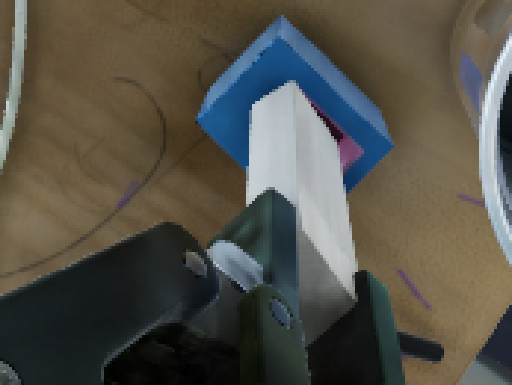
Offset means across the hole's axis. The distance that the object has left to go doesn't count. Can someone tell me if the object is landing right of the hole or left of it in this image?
It's landing left of it.

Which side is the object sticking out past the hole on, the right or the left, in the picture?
left

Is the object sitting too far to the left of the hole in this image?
Yes

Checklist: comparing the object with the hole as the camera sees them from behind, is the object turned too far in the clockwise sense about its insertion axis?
Yes

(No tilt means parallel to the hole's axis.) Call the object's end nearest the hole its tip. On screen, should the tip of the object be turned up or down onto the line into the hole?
down

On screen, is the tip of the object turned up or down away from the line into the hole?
up

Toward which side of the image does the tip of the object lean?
Left

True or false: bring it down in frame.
True

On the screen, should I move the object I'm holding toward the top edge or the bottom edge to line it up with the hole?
bottom

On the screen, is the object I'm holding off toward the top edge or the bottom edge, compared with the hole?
top

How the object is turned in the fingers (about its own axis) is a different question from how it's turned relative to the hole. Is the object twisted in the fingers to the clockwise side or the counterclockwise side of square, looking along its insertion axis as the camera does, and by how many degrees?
the clockwise side, 12 degrees

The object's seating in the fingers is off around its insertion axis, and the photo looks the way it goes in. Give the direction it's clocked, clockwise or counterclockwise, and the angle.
clockwise, 12°

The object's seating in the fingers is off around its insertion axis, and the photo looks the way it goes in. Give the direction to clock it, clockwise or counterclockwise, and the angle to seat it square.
counterclockwise, 12°
